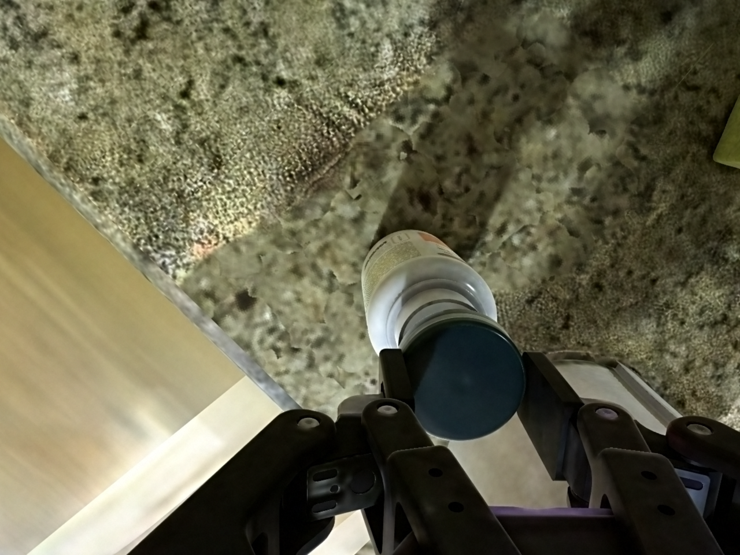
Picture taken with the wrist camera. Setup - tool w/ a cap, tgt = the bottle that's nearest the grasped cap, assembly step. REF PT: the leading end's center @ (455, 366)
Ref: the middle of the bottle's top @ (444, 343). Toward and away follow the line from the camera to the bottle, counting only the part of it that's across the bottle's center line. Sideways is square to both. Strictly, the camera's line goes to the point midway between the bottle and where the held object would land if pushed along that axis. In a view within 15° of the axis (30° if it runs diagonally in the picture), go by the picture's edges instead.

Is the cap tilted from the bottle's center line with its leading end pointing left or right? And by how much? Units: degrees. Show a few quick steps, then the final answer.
Leading end at (455, 366)
10 mm back along its center line: (459, 379)
If it were straight, that would be at (461, 379)
The difference has a component of 1.7 px left
At about 3.23 px/mm, that's 1.7 / 3.23 = 0.5 mm
Its back end leans asin(0.5 / 10) = 3° that way, so its leading end points right
Final answer: right, 3°
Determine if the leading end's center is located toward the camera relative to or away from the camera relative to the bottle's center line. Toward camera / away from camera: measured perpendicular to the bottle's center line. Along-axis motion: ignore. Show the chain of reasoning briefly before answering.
Leading end at (455, 366), bottle at (444, 343)
Gap along the axis ≈ 8.9 mm
Pushed straight on, it lands at (449, 356)
Its miss has a component of 14.6 px away from the camera
Scale that way ≈ 2.71 px/mm
Offset = 14.6 / 2.71 = 5.4 mm
Final answer: away
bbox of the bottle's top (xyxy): [398, 298, 489, 386]
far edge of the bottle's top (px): (464, 381)
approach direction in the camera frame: [-0.05, -0.23, 0.97]
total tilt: 3°
